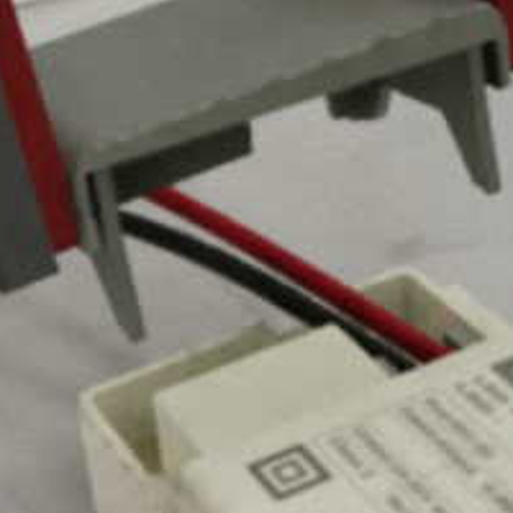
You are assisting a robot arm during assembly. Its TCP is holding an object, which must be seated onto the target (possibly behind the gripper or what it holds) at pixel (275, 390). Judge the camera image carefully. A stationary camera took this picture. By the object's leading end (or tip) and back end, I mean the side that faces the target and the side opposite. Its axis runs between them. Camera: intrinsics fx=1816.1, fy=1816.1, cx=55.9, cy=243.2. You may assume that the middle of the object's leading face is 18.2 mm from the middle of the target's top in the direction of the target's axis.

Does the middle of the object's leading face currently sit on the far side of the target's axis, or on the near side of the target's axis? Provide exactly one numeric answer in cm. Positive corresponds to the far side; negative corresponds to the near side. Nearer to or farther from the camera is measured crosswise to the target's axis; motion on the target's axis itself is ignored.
0.04
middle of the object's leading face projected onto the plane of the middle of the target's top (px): (274,387)

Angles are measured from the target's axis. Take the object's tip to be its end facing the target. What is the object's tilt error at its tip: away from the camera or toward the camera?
The tip is off by 6.5° toward the camera.

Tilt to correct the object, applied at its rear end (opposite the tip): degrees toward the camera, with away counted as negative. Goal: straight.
6.5°
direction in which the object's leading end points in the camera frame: [0.20, 0.88, 0.43]
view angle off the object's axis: 63.9°
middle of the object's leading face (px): (256,223)

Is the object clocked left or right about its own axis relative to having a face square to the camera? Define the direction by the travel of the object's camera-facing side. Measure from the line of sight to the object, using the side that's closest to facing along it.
right

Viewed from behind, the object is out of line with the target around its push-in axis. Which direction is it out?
Counterclockwise

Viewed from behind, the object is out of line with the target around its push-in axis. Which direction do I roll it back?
Clockwise

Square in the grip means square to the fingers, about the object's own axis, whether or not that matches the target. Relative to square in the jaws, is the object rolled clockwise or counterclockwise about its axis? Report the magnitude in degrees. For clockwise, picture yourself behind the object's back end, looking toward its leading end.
counterclockwise, 0.6°
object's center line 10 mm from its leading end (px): (238,118)

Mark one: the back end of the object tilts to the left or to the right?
left

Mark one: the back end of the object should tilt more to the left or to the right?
right
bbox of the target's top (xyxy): [147, 319, 408, 468]
